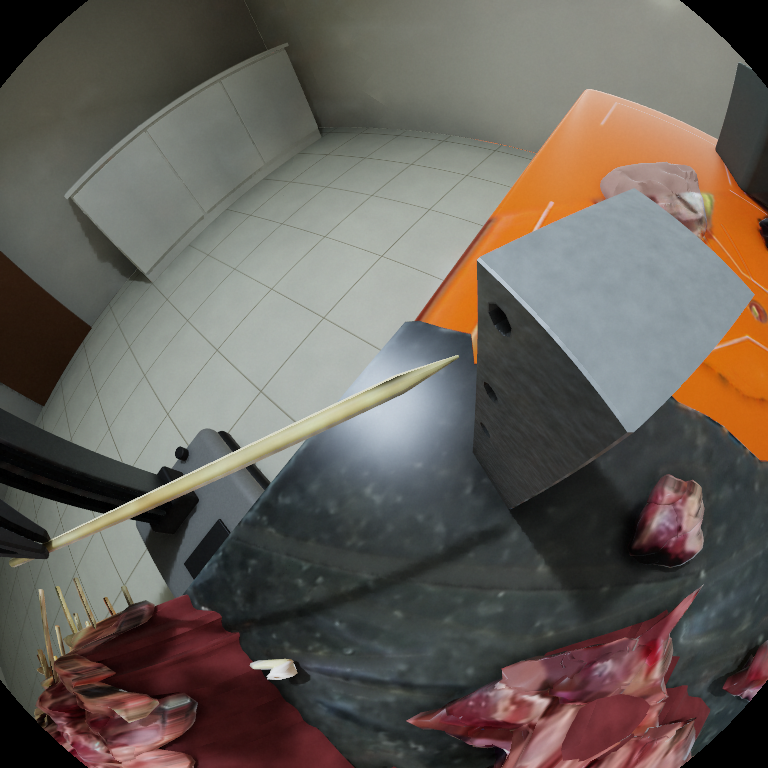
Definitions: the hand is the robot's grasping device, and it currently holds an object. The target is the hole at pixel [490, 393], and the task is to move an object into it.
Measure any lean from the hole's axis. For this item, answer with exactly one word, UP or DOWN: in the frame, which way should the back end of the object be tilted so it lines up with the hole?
DOWN
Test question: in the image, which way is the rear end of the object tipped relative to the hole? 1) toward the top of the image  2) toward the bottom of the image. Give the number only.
1
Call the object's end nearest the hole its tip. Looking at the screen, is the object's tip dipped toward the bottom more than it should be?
Yes
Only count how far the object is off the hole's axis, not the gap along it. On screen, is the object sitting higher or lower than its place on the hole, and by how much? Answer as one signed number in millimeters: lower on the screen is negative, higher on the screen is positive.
+11.6 mm
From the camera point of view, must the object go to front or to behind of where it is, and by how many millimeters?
To front, 4.6 mm
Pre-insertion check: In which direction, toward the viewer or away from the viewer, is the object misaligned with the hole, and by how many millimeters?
Away from the viewer, 4.6 mm
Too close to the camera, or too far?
Too far.
